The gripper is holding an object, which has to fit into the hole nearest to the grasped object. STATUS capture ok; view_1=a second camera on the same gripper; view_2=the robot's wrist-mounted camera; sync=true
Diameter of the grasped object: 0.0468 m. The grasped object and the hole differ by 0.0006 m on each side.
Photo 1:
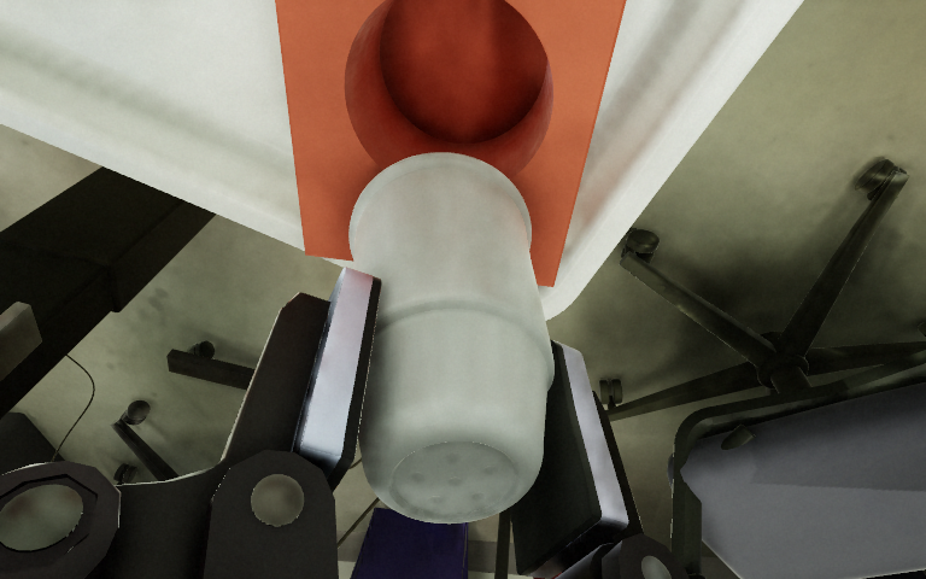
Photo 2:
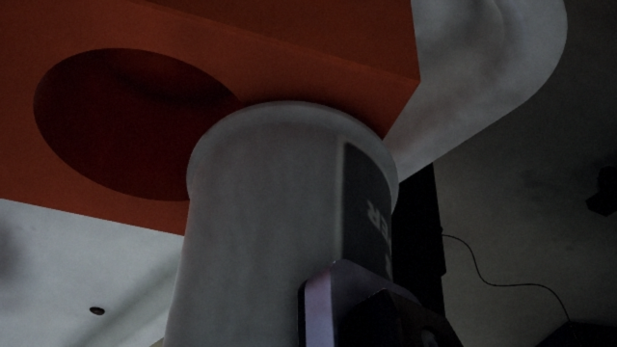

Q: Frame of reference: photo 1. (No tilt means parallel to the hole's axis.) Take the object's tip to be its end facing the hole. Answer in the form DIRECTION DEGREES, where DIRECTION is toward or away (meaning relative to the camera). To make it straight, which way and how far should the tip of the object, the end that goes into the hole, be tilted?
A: toward 4.3
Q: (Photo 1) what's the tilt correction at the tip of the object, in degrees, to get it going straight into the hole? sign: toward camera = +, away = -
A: +4.3°
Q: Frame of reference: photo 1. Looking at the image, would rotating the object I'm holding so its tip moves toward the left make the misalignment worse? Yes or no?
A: Yes
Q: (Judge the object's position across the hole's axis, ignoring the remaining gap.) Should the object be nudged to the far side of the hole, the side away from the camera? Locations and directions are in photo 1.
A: No
